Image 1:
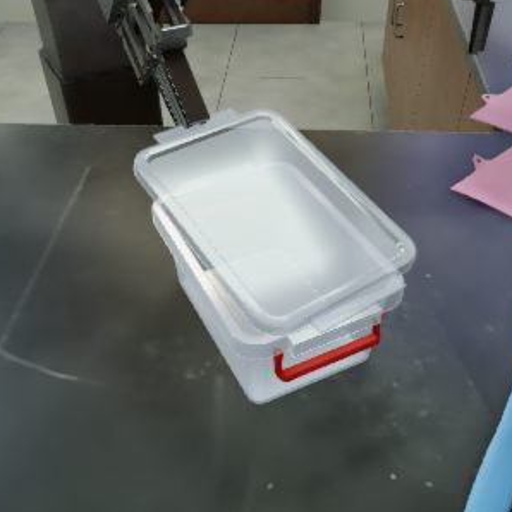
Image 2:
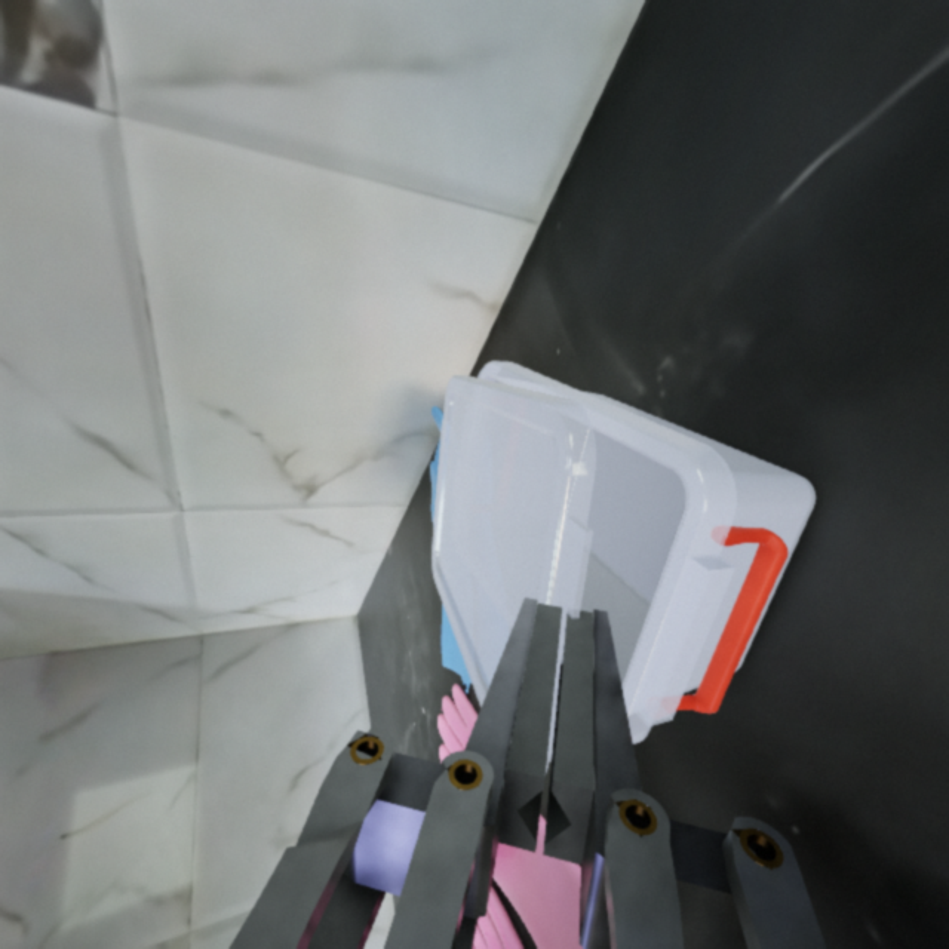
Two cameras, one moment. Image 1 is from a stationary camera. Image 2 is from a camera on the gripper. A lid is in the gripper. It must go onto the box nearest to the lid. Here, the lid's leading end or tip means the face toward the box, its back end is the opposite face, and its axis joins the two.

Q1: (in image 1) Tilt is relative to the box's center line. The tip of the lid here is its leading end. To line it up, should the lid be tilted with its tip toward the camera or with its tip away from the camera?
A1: Tilt it 8° with its tip toward the camera.

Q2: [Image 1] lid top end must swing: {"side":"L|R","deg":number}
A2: {"side":"L","deg":7}

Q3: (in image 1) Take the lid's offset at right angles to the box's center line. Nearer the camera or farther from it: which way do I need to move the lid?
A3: Nearer the camera.

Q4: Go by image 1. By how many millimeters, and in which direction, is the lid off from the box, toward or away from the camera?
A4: 2.4 mm away from the camera

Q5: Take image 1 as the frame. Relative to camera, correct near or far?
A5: Near

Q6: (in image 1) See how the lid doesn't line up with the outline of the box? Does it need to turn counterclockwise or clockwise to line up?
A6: clockwise

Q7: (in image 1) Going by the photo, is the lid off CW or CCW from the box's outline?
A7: It's off 8° CCW.

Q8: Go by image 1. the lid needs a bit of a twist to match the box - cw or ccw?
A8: cw
